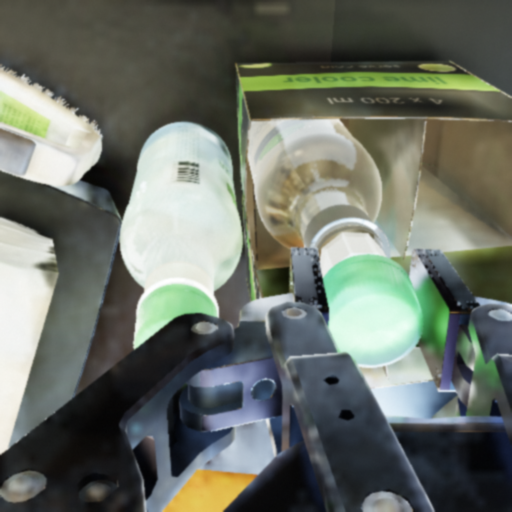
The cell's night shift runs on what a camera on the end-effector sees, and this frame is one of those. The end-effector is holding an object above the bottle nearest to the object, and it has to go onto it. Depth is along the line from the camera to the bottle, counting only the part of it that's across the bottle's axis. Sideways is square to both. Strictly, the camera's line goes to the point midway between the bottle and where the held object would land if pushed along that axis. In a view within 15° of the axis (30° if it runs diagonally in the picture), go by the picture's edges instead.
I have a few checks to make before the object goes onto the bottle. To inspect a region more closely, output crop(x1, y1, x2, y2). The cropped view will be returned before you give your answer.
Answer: crop(290, 220, 440, 370)
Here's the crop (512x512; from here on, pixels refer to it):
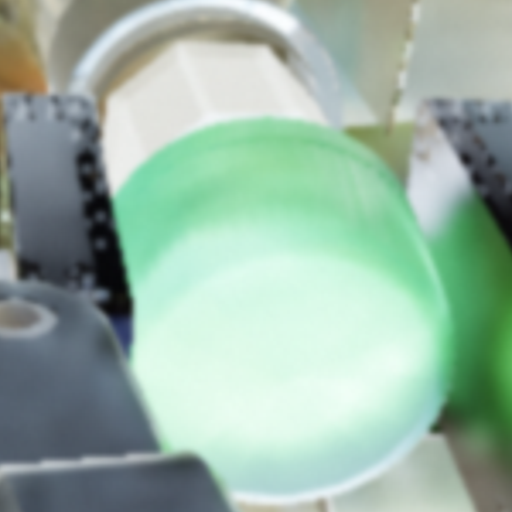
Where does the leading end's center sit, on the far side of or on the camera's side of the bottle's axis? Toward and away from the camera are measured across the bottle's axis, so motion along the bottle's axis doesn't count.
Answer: Camera's side
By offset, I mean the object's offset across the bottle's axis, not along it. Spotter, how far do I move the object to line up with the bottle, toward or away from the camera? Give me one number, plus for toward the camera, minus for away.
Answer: -2 mm
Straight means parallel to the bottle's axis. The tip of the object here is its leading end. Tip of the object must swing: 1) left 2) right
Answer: 1
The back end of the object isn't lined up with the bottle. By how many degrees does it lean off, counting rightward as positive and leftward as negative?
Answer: -6°
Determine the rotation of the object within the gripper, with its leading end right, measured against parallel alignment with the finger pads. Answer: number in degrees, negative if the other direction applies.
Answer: 0
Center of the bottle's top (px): [239, 213]
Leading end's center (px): [254, 253]
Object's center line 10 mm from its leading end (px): [272, 325]
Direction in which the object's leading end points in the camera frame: [0.02, -0.49, 0.87]
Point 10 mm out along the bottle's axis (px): [268, 275]
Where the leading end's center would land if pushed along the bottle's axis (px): [226, 193]
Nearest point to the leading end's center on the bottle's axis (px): [268, 275]
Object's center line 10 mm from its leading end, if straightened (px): [285, 322]
